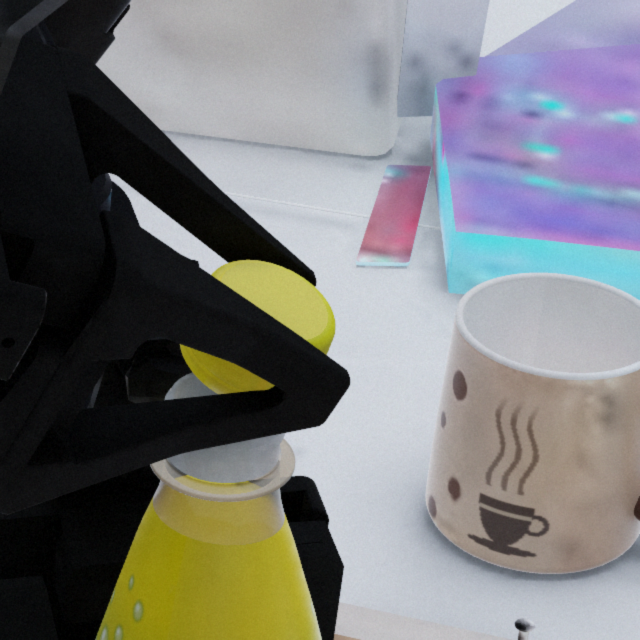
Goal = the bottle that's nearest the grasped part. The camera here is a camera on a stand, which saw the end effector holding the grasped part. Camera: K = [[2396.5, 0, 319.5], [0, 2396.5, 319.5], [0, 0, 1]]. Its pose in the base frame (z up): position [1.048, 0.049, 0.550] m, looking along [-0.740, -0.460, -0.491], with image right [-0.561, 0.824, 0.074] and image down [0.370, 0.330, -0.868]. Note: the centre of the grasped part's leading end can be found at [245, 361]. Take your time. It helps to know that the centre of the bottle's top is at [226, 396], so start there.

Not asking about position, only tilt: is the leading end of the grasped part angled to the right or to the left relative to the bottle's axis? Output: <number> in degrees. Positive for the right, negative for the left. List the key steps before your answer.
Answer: Leading end at [245, 361]
10 mm back along its center line: [261, 328]
If it were straight, that would be at [248, 321]
The difference has a component of 13.6 px to the right
At about 4.63 px/mm, that's 13.6 / 4.63 = 2.9 mm
Its rear end leans asin(2.9 / 10) = 17° that way, so its leading end points to the left
=> -17
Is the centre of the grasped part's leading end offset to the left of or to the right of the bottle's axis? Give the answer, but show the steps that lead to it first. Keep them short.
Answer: Leading end at [245, 361], bottle at [226, 396]
Gap along the axis ≈ 6.5 mm
Pushed straight on, it lands at [243, 387]
Its miss has a component of 16.9 px to the right
Scale that way ≈ 4.57 px/mm
Offset = 16.9 / 4.57 = 3.7 mm
=> right
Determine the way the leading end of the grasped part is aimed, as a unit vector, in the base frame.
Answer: [0.04, -0.32, -0.95]
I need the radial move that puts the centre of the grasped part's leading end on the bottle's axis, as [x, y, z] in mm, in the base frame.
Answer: [5.7, -0.6, 0.0]
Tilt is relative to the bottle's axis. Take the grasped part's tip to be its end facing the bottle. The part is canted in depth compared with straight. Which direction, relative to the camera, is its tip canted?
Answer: Away from the camera
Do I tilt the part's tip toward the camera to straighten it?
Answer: Yes.
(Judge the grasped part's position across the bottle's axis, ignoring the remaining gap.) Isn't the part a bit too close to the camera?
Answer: No
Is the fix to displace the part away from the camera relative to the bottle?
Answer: No
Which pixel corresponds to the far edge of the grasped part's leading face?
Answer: [251, 318]
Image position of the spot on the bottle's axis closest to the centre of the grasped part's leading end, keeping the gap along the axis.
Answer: [228, 370]
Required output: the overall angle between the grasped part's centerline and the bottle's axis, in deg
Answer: 19
